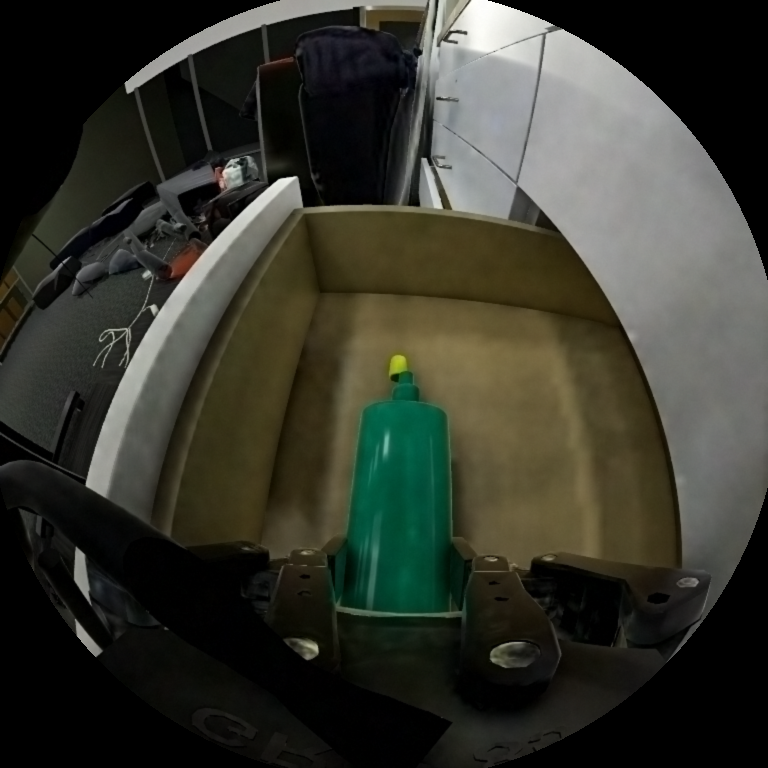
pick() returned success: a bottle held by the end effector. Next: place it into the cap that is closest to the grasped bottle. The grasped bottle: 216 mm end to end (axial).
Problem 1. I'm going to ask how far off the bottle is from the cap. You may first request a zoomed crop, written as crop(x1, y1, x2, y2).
crop(350, 350, 450, 450)
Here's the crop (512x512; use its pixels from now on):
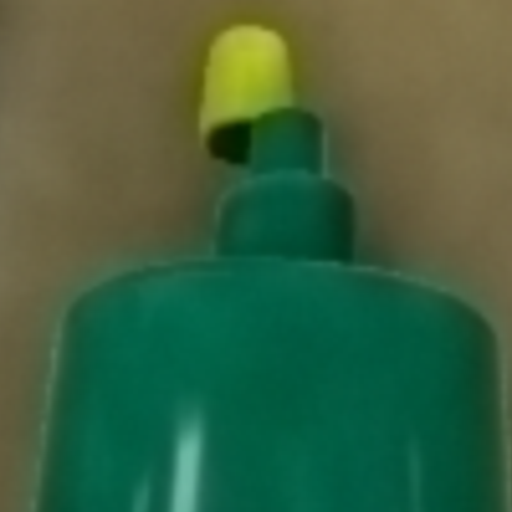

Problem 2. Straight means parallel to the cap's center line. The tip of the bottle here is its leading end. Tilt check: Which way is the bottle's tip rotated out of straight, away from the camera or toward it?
The tip is rotated 6.9° away from the camera.

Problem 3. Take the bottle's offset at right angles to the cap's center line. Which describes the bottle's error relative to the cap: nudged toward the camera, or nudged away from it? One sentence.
It's nudged toward the camera.

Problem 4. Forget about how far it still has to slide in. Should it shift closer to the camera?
No

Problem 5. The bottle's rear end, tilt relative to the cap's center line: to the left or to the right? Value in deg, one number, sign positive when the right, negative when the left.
-0.7
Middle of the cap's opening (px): [247, 144]
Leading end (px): [287, 131]
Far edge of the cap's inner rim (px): [247, 164]
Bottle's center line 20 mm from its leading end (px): [284, 275]
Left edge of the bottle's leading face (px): [250, 130]
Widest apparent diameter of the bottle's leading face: 74 px
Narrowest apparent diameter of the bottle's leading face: 46 px
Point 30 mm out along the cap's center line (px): [241, 372]
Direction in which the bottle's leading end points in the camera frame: [0.06, -0.80, 0.60]
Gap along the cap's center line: 3.2 mm
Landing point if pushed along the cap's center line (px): [288, 108]
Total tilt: 6.9°
